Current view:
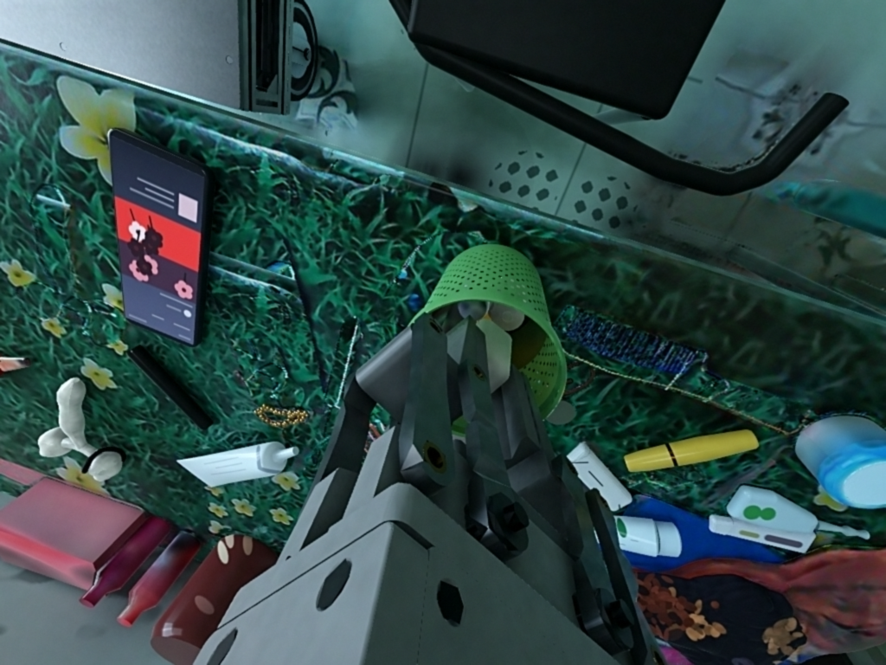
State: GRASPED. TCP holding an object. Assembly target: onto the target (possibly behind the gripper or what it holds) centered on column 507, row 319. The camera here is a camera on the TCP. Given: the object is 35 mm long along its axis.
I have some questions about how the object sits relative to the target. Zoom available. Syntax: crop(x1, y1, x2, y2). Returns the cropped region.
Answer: crop(440, 280, 540, 380)
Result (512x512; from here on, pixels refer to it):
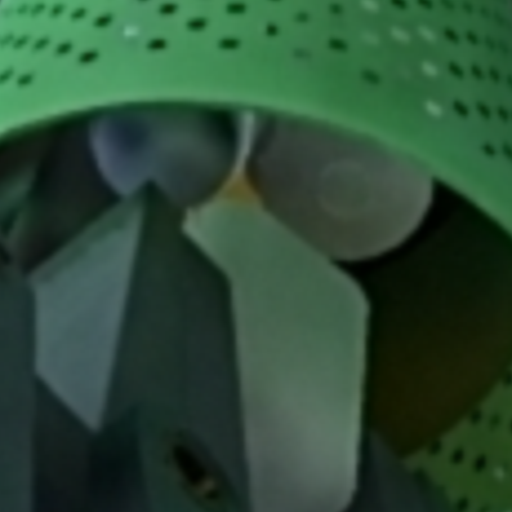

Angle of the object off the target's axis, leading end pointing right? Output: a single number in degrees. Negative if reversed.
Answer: 1.2

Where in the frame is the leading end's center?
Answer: (244, 304)

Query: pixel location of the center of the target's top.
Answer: (344, 202)

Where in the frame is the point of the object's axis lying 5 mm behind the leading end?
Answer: (240, 328)

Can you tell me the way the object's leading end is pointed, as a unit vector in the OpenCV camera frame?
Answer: [0.19, -0.47, 0.86]

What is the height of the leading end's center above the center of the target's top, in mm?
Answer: 28.4 mm

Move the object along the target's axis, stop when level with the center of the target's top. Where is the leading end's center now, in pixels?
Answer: (259, 190)

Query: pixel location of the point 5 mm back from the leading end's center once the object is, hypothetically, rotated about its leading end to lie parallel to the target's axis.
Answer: (241, 327)

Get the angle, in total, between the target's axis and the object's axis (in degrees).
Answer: 1.5°
